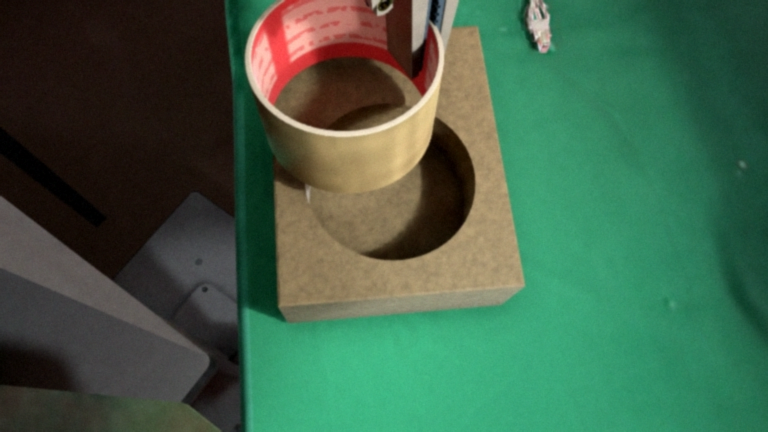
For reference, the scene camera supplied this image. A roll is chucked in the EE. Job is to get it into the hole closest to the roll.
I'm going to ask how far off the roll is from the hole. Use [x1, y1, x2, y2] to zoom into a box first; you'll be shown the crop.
[70, 0, 460, 390]
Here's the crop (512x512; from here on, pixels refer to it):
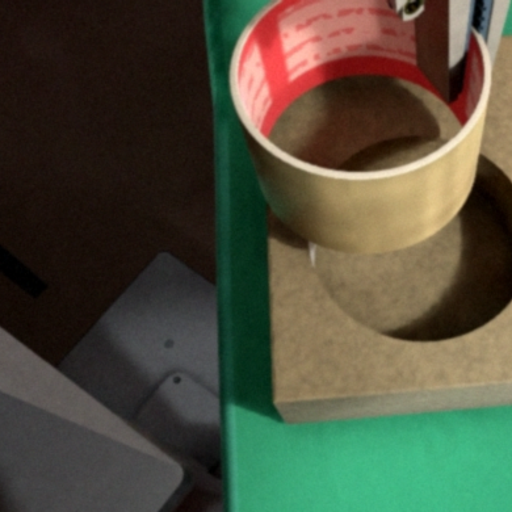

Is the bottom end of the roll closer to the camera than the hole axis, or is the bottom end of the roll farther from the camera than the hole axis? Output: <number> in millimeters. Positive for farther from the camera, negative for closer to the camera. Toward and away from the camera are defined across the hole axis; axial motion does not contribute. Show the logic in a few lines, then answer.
Lower end at (367, 156), hole at (421, 233)
Gap along the axis ≈ 11.1 mm
Pushed straight in, it lands at (367, 171)
Its miss has a component of 58.3 px farther from the camera
Scale that way ≈ 2.38 px/mm
Offset = 58.3 / 2.38 = 24.5 mm
=> 24.5

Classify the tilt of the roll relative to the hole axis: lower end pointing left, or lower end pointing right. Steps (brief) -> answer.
Lower end at (367, 156)
30 mm back along its center line: (363, 105)
If it were straight, that would be at (366, 111)
The difference has a component of 3.8 px left
At about 3.01 px/mm, that's 3.8 / 3.01 = 1.3 mm
Its back end leans asin(1.3 / 30) = 2° that way, so its lower end points right
=> Right

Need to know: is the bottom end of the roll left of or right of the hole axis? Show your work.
Lower end at (367, 156), hole at (421, 233)
Gap along the axis ≈ 11.1 mm
Pushed straight in, it lands at (367, 171)
Its miss has a component of 58.4 px left
Scale that way ≈ 2.64 px/mm
Offset = 58.4 / 2.64 = 22.1 mm
=> Left

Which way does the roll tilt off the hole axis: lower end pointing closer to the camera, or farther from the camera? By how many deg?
Closer, 4 degrees

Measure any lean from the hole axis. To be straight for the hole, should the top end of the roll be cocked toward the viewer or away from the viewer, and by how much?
Toward the viewer, 4°

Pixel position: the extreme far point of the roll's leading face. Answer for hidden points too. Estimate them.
(375, 70)

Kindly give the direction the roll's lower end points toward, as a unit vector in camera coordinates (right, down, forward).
[-0.02, 0.41, 0.91]

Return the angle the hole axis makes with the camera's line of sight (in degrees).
24 degrees

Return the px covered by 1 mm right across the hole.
2.7
